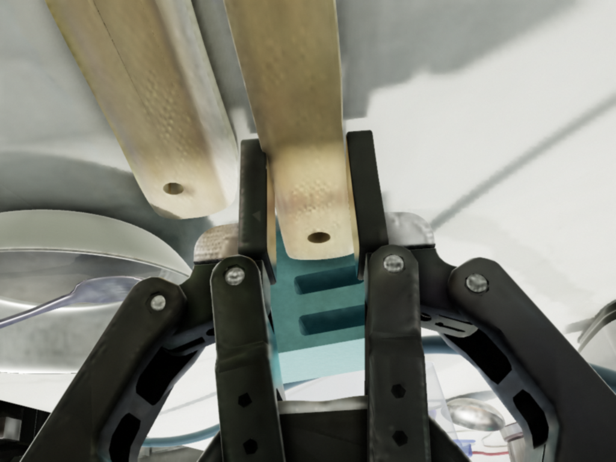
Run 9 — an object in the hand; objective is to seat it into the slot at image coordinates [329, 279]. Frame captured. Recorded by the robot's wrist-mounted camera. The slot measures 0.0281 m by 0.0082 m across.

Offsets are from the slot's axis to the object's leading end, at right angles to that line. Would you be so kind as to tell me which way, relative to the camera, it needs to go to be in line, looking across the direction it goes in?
Toward the camera

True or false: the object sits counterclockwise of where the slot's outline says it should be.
False.

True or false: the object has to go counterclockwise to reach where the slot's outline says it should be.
True.

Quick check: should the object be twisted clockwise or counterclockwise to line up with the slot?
counterclockwise

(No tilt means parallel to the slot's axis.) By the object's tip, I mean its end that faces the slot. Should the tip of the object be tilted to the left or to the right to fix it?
The tip should be tilted to the right.

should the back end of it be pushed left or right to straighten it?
left
